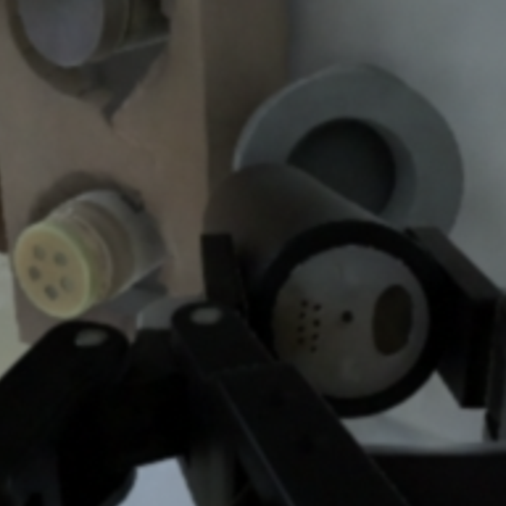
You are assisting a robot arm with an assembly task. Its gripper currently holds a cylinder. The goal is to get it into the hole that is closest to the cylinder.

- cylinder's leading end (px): [268, 228]
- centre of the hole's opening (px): [348, 183]
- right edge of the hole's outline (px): [417, 183]
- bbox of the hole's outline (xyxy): [282, 116, 416, 248]
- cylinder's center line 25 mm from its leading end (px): [282, 246]
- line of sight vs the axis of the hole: 12°
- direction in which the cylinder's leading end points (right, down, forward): [0.02, -0.12, 0.99]
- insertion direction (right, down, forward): [0.10, -0.09, 0.99]
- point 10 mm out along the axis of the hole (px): [354, 186]
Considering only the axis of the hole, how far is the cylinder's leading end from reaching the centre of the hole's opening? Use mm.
Unclear when looking along the axis: probably 0 to 16 mm. A look from the side would help.
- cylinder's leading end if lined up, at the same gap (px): [356, 187]
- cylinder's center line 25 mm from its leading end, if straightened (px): [275, 243]
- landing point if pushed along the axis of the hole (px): [265, 222]
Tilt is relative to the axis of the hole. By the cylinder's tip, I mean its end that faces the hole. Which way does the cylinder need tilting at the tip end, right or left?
Right
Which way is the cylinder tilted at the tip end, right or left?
Left
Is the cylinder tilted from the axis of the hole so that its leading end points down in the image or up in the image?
up
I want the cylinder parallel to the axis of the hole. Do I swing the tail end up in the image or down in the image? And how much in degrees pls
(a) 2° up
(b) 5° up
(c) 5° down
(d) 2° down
a
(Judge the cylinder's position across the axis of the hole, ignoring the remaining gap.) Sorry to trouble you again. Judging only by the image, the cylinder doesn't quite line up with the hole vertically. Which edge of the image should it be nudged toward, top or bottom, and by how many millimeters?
Top, 13 mm
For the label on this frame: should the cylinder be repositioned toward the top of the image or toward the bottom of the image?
Top
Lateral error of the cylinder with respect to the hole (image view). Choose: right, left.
Left
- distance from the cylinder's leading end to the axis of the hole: 29 mm
